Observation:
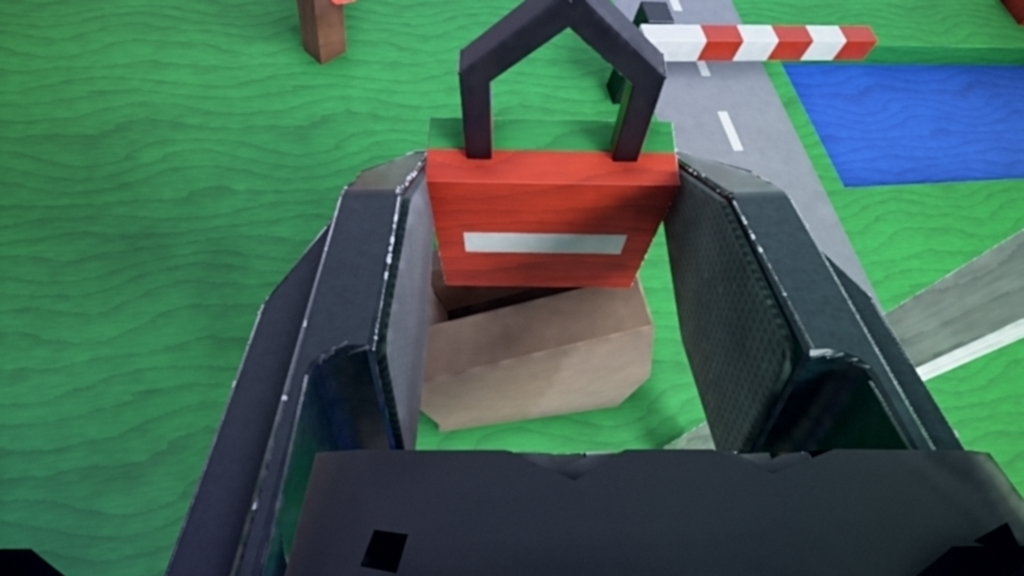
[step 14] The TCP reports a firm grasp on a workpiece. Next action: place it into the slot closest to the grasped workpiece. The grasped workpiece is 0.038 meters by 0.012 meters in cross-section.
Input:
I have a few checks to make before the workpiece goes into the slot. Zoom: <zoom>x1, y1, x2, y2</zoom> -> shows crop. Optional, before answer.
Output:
<zoom>250, 0, 740, 490</zoom>
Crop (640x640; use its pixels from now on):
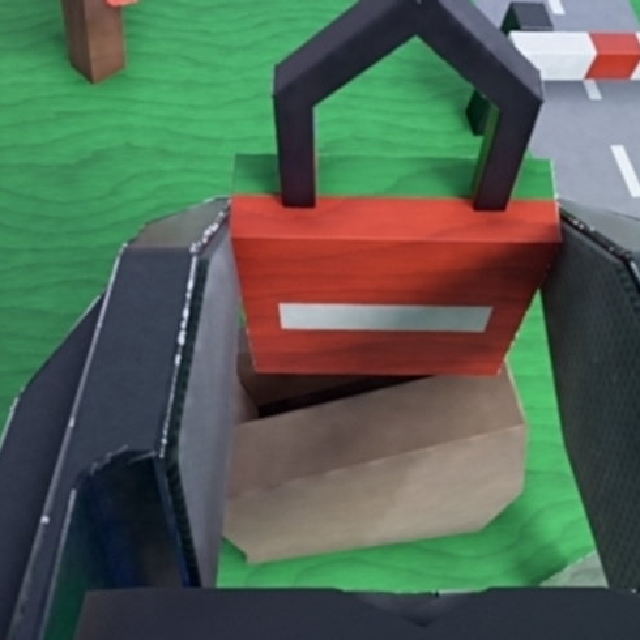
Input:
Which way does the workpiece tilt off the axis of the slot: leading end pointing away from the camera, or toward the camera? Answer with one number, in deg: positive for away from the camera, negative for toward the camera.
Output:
4
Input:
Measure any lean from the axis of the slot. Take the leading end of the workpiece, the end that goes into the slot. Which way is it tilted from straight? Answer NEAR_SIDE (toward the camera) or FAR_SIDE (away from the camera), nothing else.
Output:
FAR_SIDE
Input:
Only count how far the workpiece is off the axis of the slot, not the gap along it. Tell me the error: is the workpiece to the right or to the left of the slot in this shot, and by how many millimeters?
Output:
To the right, 7.3 millimeters
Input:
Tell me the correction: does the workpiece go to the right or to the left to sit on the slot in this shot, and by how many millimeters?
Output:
To the left, 7.3 millimeters
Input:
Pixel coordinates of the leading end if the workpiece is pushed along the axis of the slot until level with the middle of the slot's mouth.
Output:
(383, 365)
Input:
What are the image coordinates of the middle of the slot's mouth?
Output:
(337, 363)
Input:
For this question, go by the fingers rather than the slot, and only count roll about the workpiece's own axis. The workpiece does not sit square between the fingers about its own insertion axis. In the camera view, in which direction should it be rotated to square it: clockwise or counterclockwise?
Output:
Counterclockwise
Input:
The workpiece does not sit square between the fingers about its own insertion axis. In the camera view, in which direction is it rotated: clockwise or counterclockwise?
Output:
Clockwise
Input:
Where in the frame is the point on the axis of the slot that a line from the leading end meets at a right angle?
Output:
(327, 338)
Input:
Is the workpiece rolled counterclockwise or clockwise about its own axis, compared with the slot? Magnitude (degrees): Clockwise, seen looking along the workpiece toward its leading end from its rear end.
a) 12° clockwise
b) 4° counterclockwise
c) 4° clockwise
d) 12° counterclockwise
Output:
a
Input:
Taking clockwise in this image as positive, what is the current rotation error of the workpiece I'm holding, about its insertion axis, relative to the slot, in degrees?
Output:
+12°
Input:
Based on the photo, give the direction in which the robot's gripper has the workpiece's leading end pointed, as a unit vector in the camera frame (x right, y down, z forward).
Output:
[-0.02, 0.40, 0.92]
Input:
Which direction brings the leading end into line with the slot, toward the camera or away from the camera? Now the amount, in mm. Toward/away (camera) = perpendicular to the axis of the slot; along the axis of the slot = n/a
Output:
3.4 mm away
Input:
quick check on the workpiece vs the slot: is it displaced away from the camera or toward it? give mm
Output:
toward the camera, 3.4 mm
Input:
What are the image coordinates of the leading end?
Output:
(376, 340)
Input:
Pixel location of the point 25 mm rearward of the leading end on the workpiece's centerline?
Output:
(386, 256)
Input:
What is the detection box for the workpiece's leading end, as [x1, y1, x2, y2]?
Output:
[255, 305, 497, 376]
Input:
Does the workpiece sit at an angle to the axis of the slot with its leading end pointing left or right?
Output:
Left
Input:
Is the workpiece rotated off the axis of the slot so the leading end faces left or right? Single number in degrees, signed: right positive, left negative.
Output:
-10
